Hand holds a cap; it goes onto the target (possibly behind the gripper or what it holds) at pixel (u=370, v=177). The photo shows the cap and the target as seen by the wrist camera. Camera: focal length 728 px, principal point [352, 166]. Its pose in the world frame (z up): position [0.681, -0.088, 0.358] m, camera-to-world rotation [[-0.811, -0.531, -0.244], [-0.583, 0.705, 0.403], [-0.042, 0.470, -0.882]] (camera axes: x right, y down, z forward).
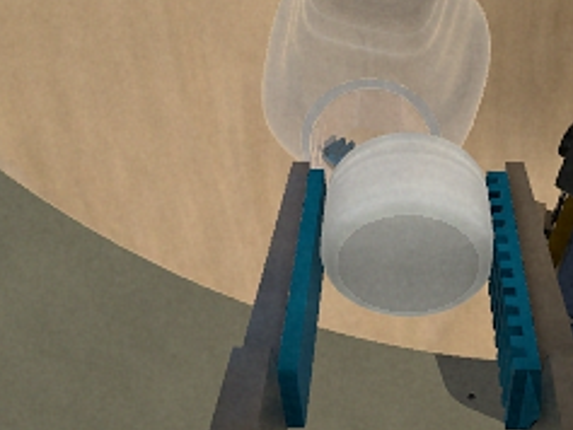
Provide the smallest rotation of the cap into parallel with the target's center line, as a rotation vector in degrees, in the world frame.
[9, 6, 0]

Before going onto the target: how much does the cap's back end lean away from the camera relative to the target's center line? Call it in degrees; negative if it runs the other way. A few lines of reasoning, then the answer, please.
Leading end at [406, 189]
20 mm back along its center line: [407, 259]
If it were straight, that would be at [409, 243]
The difference has a component of 17.4 px farther from the camera
At about 4.48 px/mm, that's 17.4 / 4.48 = 3.9 mm
Its back end leans asin(3.9 / 20) = 11° that way, so its leading end points closer to the camera
Answer: 11

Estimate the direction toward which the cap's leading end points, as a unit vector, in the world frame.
[0.11, -0.16, -0.98]

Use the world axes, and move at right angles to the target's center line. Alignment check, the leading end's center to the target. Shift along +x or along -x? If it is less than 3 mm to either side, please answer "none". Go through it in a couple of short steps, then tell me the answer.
Move right ≈ -7.8 mm, along [-0.80, -0.60, 0.00]
Move farther from the camera ≈ 1.0 mm, along [-0.60, 0.80, 0.00]
x: -7.8 × -0.8 + 1.0 × -0.6 = 5.6 mm
Answer: +x

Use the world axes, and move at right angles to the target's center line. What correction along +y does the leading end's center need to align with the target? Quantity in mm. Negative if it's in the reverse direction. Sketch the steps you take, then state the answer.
Move right ≈ -7.8 mm, along [-0.80, -0.60, 0.00]
Move farther from the camera ≈ 1.0 mm, along [-0.60, 0.80, 0.00]
y: -7.8 × -0.6 + 1.0 × 0.8 = 5.5 mm
Answer: 5.5

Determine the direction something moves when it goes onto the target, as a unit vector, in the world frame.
[0.00, 0.00, -1.00]

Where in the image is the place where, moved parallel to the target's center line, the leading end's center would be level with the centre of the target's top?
[406, 173]
